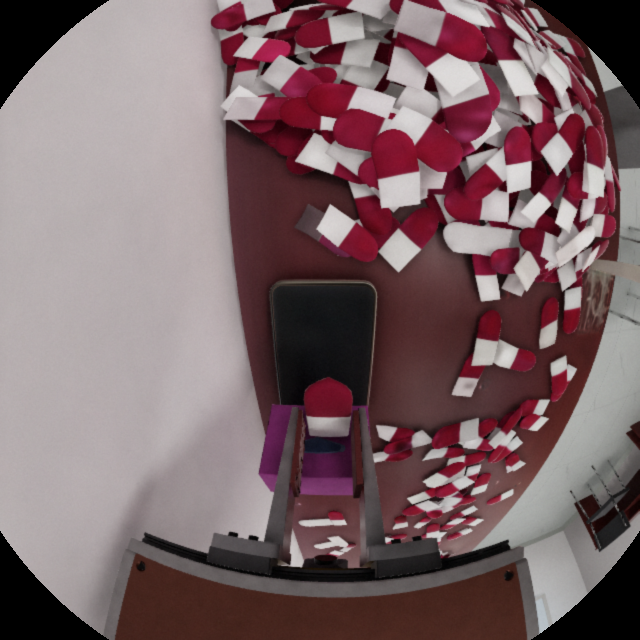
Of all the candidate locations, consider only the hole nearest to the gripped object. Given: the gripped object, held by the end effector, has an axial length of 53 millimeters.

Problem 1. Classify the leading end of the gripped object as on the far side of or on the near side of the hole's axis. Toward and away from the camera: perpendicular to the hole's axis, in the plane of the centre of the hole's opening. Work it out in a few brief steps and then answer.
Leading end at (328, 433), hole at (317, 445)
Gap along the axis ≈ 3.0 mm
Pushed straight in, it lands at (329, 436)
Its miss has a component of 8.1 px to the far side
Scale that way ≈ 1.39 px/mm
Offset = 8.1 / 1.39 = 5.8 mm
Final answer: Far side
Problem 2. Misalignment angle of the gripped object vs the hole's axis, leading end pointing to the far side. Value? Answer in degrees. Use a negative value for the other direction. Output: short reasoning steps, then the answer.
Leading end at (328, 433)
50 mm back along its center line: (327, 384)
If it were straight, that would be at (326, 382)
The difference has a component of 1.7 px to the near side
At about 1.61 px/mm, that's 1.7 / 1.61 = 1.1 mm
Its back end leans asin(1.1 / 50) = 1° that way, so its leading end points to the far side
Final answer: 1
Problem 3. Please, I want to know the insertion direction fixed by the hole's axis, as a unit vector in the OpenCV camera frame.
[0.05, 0.81, 0.59]
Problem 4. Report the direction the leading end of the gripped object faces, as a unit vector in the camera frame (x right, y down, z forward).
[0.04, 0.79, 0.61]
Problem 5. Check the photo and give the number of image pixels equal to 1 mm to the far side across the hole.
1.4
